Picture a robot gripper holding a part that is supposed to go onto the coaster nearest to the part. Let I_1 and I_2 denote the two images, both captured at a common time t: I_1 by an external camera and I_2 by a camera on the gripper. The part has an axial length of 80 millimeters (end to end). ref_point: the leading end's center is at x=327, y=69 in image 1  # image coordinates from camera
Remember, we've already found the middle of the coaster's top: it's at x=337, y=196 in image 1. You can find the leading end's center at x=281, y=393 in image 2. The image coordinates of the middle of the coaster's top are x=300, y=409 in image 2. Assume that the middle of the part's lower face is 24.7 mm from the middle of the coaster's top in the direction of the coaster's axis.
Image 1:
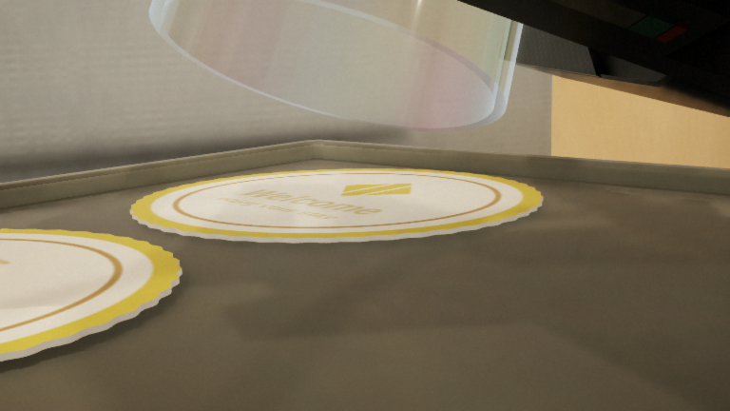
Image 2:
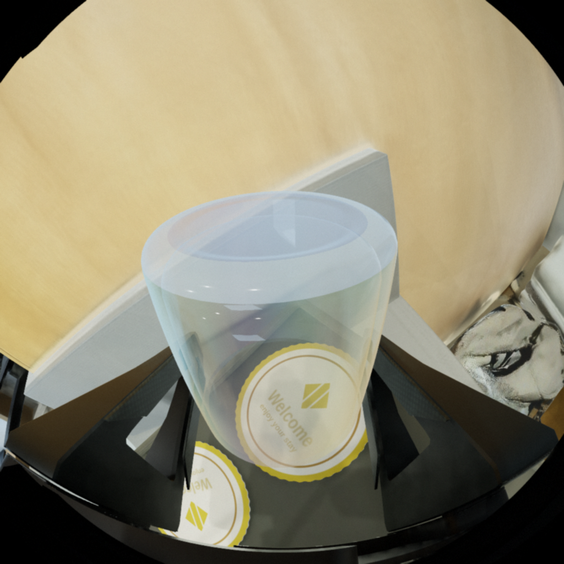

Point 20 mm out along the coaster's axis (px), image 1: x=334, y=94
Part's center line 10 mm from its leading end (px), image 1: x=340, y=22
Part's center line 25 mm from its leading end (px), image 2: x=277, y=358
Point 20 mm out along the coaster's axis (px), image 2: x=286, y=401
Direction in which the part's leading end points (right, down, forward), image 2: [0.04, 0.84, 0.54]
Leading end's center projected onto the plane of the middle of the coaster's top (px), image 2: x=298, y=403
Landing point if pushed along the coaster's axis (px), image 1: x=331, y=193
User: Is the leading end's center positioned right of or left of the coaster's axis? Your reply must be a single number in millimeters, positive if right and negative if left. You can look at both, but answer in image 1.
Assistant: -1
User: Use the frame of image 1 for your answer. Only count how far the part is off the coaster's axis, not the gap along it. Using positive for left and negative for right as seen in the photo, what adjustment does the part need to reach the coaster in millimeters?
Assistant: -1 mm
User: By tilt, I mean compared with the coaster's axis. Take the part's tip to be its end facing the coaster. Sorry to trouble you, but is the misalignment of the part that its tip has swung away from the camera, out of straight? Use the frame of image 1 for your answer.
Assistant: No
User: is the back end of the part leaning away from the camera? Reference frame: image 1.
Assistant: yes
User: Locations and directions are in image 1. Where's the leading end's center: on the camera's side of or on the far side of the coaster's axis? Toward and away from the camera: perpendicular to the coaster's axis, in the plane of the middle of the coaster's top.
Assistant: Far side
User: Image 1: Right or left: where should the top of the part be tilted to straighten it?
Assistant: left
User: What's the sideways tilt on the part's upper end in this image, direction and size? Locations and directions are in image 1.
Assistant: Right, 16°
